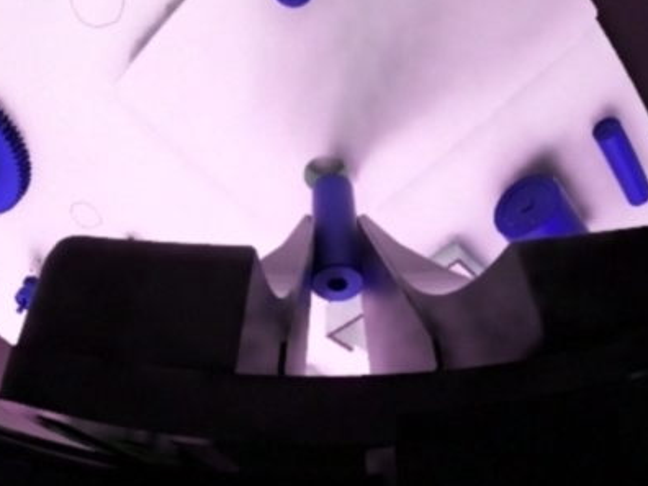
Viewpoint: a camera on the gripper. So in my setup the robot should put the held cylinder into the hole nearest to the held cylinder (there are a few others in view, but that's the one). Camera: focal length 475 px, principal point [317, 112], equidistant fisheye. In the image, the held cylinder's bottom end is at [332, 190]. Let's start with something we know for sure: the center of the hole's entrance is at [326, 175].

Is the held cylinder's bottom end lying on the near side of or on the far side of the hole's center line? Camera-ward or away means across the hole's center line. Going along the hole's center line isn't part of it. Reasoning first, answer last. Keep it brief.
Leading end at [332, 190], hole at [326, 175]
Gap along the axis ≈ 6.4 mm
Pushed straight in, it lands at [332, 181]
Its miss has a component of 6.8 px to the far side
Scale that way ≈ 2.23 px/mm
Offset = 6.8 / 2.23 = 3.0 mm
So: Far side

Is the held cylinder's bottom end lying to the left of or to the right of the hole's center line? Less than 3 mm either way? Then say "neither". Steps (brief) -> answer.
Leading end at [332, 190], hole at [326, 175]
Gap along the axis ≈ 6.4 mm
Pushed straight in, it lands at [332, 181]
Its miss has a component of 5.7 px right
Scale that way ≈ 2.63 px/mm
Offset = 5.7 / 2.63 = 2.2 mm
So: neither

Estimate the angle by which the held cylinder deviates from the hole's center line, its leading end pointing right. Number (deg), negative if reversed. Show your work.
Leading end at [332, 190]
30 mm back along its center line: [335, 242]
If it were straight, that would be at [335, 242]
The difference has a component of 0.5 px right
At about 3.15 px/mm, that's 0.5 / 3.15 = 0.2 mm
Its rear end leans asin(0.2 / 30) = 0° that way
So: 0
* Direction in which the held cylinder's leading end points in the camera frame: [0.00, -0.41, 0.91]
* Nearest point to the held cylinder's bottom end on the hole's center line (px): [326, 184]
